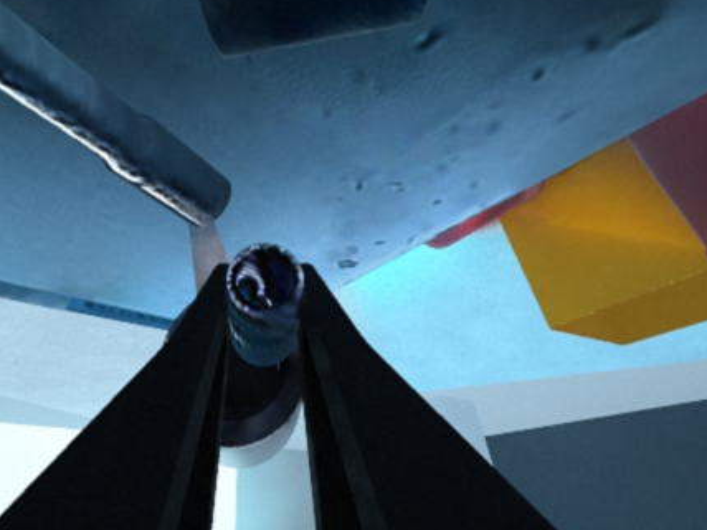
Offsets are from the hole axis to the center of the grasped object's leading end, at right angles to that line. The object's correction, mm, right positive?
-8 mm
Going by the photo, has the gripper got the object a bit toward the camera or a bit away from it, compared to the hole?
A bit away from the camera, 6 mm.
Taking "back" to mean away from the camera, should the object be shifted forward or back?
forward
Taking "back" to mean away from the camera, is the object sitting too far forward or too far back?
too far back
